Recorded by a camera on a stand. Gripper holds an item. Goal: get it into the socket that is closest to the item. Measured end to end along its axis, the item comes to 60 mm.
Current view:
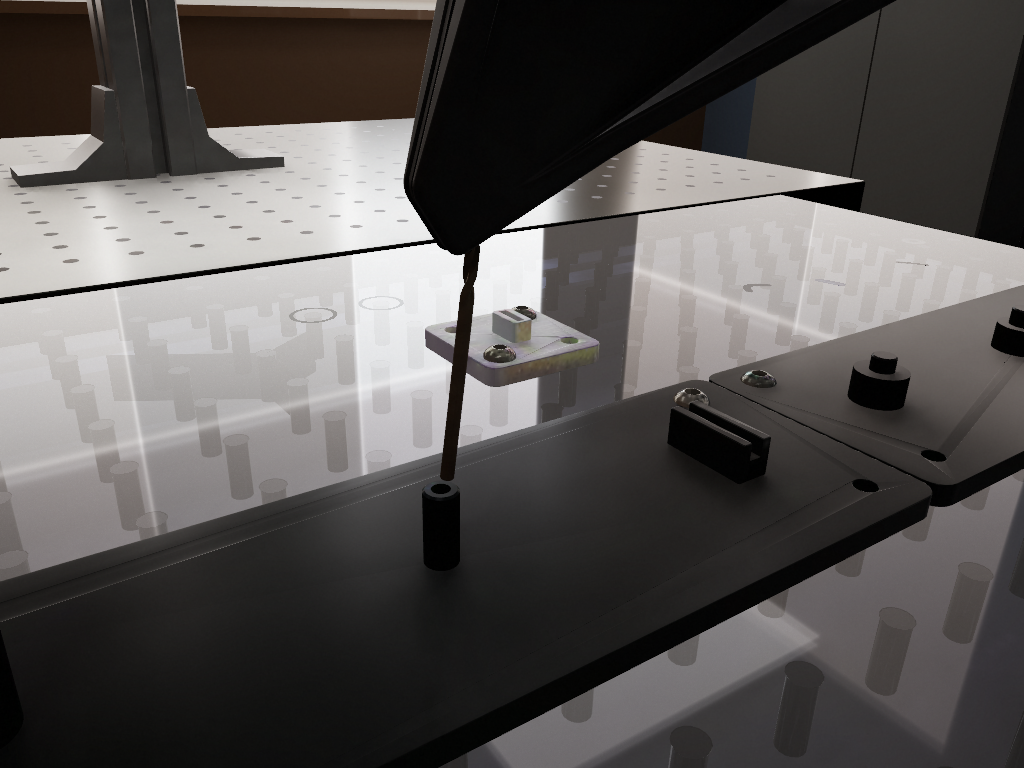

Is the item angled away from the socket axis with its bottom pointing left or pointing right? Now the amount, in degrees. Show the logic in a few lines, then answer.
Bottom at (446, 478)
30 mm back along its center line: (467, 297)
If it were straight, that would be at (445, 302)
The difference has a component of 22.6 px right
At about 6.66 px/mm, that's 22.6 / 6.66 = 3.4 mm
Its back end leans asin(3.4 / 30) = 7° that way, so its bottom points left
Answer: 7° left
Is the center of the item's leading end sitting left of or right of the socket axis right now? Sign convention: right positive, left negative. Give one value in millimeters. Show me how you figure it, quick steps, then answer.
Bottom at (446, 478), socket at (440, 488)
Gap along the axis ≈ 4.9 mm
Pushed straight in, it lands at (447, 504)
Its miss has a component of 6.0 px right
Scale that way ≈ 5.99 px/mm
Offset = 6.0 / 5.99 = 1.0 mm
Answer: 1.0
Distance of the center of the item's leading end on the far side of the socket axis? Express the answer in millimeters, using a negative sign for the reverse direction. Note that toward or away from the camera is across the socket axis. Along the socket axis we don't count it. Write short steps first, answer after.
Bottom at (446, 478), socket at (440, 488)
Gap along the axis ≈ 4.9 mm
Pushed straight in, it lands at (447, 504)
Its miss has a component of 15.5 px closer to the camera
Scale that way ≈ 3.12 px/mm
Offset = 15.5 / 3.12 = 5.0 mm
Answer: -5.0
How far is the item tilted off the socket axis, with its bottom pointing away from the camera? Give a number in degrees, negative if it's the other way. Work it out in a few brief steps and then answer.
If it were straight, the item would be seen about 60° from end-on
It's seen about 67° from end-on
Its back end leans 67 - 60 = 7° farther from the camera, so its bottom points closer to the camera
Answer: -7
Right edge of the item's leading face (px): (453, 479)
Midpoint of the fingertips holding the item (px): (428, 220)
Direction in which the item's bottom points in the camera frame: [-0.13, 0.95, 0.28]
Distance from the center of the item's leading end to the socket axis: 5.1 mm
